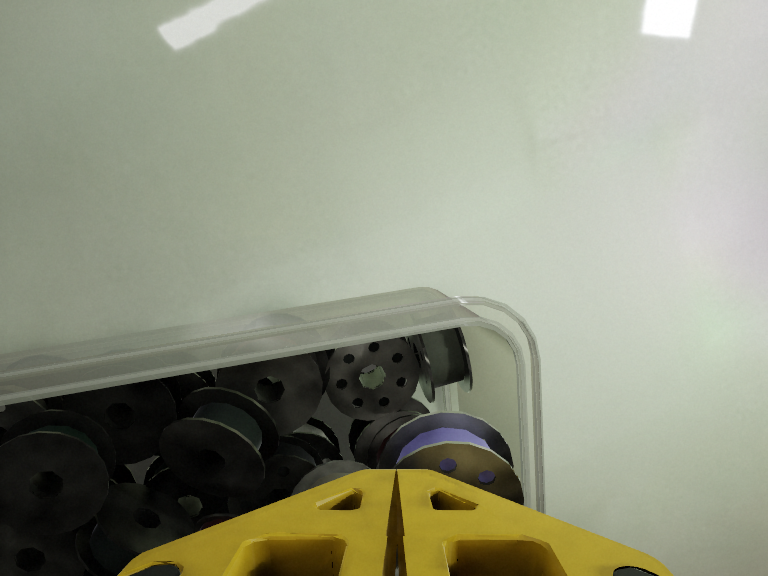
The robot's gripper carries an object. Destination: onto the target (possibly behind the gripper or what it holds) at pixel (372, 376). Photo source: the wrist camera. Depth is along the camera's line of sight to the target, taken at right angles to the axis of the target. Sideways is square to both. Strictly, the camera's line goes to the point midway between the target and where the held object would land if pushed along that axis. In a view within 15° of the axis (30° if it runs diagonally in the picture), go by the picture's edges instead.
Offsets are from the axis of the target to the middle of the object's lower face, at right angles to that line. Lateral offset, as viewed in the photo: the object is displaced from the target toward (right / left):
Right

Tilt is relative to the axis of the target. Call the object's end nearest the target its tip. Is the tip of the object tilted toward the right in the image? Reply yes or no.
yes

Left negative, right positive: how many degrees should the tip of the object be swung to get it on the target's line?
-11°

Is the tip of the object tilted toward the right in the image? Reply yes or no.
yes

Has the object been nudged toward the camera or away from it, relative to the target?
Toward it

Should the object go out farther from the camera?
Yes
